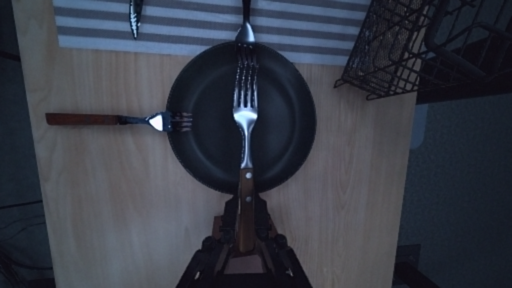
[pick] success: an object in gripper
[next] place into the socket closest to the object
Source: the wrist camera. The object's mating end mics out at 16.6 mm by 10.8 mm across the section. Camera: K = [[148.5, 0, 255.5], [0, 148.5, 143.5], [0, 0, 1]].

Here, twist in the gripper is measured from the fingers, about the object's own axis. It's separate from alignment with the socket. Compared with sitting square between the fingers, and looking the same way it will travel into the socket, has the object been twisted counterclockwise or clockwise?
counterclockwise
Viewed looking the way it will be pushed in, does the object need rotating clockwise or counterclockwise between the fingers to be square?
clockwise
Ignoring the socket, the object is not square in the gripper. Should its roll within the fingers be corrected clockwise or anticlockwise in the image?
Clockwise
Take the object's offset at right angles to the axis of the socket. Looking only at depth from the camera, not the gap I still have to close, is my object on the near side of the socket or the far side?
It's on the near side.
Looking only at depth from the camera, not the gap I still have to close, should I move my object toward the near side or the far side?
Toward the far side.
